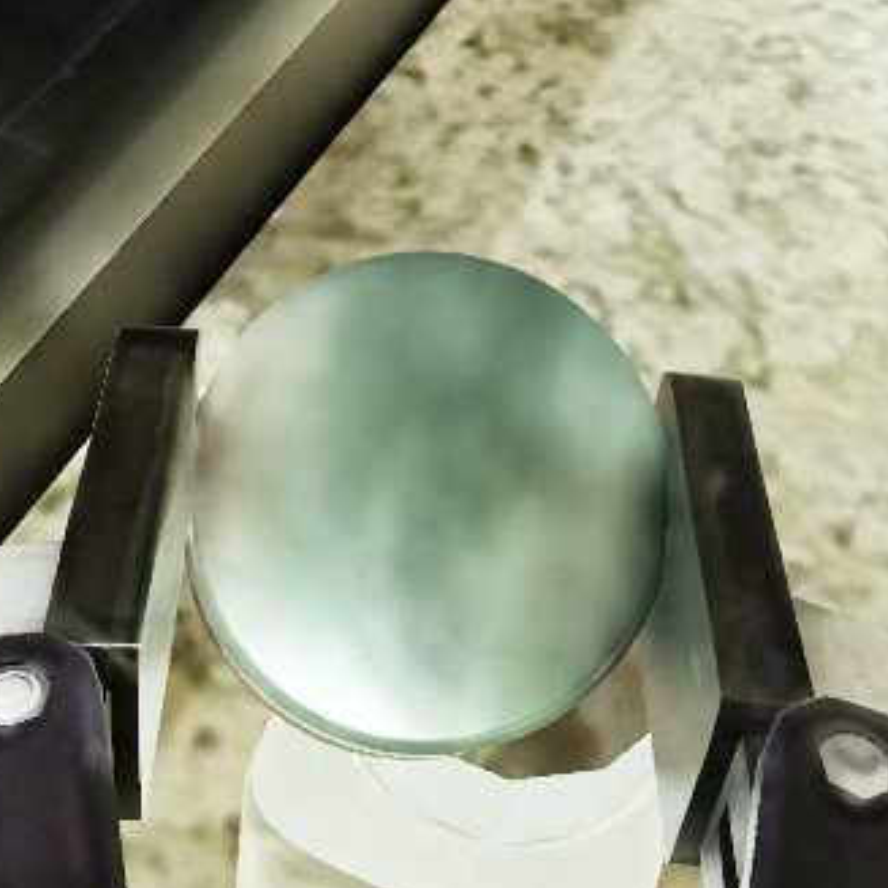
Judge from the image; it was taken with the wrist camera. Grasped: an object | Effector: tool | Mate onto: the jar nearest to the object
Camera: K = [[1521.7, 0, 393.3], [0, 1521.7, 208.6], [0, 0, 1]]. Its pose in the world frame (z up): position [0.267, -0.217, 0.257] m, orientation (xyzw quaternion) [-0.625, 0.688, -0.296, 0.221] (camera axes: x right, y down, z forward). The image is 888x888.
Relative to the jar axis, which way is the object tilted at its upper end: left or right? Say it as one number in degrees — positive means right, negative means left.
5
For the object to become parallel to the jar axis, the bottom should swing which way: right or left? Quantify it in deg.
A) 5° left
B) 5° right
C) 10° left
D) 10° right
B
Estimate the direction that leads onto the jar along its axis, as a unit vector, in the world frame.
[0.00, 0.00, -1.00]
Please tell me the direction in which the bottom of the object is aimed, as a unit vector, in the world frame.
[0.40, -0.06, -0.91]
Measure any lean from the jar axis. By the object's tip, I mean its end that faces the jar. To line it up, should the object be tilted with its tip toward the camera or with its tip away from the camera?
Tilt it 24° with its tip toward the camera.
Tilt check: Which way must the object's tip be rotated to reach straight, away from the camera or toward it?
The tip must be rotated 24° toward the camera.
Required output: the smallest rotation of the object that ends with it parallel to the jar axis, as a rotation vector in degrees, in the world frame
[3, 24, 0]
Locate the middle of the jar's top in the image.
[520, 610]
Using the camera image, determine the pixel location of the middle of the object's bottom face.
[413, 514]
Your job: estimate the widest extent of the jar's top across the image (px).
373 px
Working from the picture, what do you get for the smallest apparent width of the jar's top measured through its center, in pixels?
328 px
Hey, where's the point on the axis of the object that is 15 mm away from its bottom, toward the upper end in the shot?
[425, 490]
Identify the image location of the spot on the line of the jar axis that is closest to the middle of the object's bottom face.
[542, 525]
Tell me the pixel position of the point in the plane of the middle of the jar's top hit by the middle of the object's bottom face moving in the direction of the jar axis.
[401, 600]
